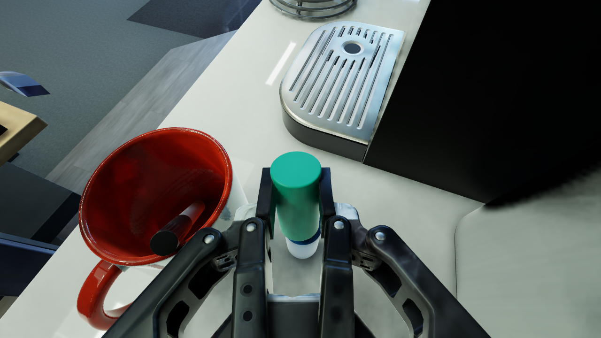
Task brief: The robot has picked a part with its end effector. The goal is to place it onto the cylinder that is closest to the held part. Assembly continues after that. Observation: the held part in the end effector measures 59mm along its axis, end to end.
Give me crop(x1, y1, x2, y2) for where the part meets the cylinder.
crop(220, 150, 350, 280)
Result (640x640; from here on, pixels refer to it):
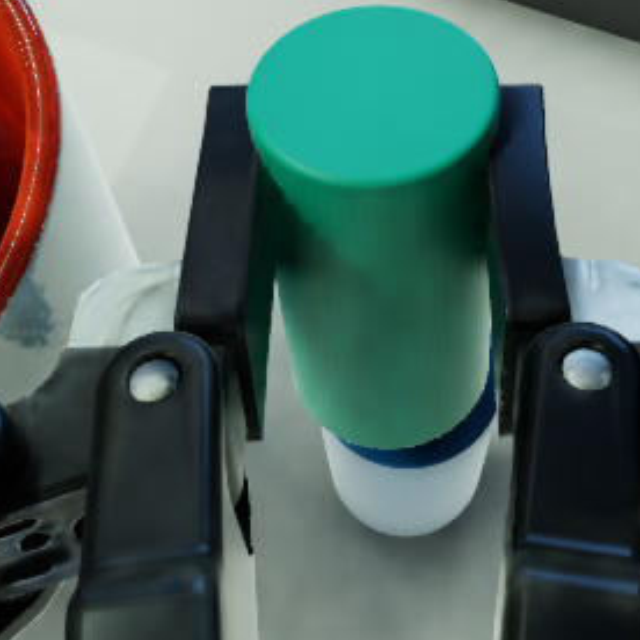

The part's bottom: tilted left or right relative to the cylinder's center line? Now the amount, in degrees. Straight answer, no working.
1° right

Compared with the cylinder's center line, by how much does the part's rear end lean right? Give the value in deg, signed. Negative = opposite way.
-1

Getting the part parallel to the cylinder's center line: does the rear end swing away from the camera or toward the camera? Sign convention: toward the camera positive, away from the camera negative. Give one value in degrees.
15

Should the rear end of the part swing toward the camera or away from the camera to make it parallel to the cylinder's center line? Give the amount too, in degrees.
15° toward

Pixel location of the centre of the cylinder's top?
(407, 369)

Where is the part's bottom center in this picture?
(390, 361)

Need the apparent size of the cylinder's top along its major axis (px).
194

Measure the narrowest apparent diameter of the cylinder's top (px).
187

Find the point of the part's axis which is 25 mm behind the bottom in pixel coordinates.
(383, 262)

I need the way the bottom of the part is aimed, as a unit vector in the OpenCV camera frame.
[0.03, 0.69, 0.72]

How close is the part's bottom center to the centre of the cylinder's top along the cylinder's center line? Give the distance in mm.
4.2 mm

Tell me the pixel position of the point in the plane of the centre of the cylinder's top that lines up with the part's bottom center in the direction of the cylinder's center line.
(390, 369)
